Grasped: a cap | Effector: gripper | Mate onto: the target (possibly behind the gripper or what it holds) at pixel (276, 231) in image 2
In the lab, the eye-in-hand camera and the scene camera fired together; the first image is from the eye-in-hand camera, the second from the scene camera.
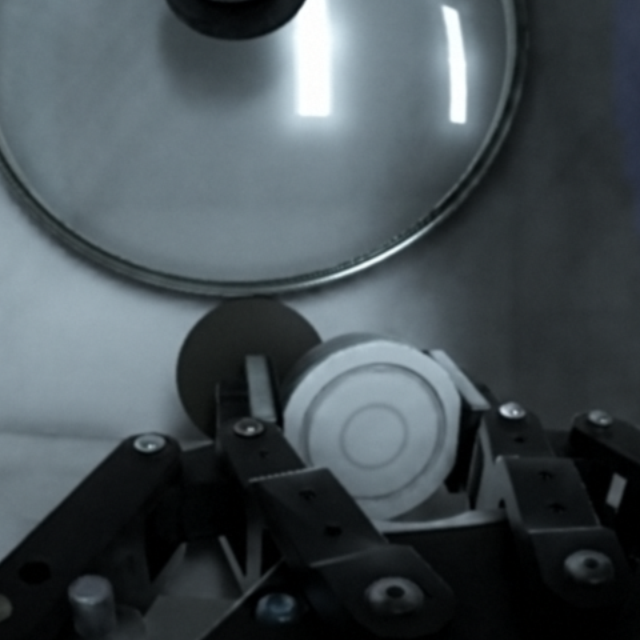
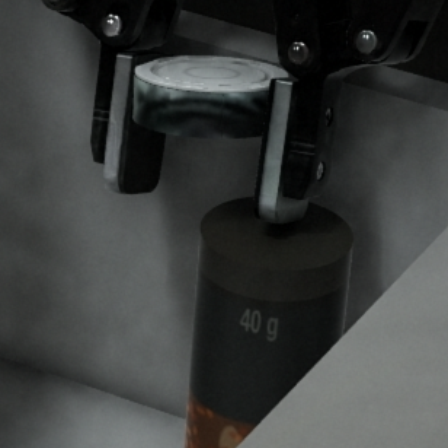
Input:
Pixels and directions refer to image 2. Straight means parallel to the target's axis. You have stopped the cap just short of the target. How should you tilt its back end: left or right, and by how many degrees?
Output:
Right, 2°
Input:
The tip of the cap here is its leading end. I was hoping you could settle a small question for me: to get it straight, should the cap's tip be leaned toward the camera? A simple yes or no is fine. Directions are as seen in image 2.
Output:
No
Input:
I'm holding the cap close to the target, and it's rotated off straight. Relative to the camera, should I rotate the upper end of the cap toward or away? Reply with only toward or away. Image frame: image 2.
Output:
toward
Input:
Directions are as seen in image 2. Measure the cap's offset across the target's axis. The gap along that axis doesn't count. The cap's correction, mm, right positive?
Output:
20 mm
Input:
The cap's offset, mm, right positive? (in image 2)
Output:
-20 mm
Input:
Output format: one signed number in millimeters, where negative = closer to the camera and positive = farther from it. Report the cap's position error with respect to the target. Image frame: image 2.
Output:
18
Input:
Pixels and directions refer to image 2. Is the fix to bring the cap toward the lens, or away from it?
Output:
Toward the lens, 18 mm.
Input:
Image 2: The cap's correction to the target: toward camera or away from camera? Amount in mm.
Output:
Toward camera, 18 mm.
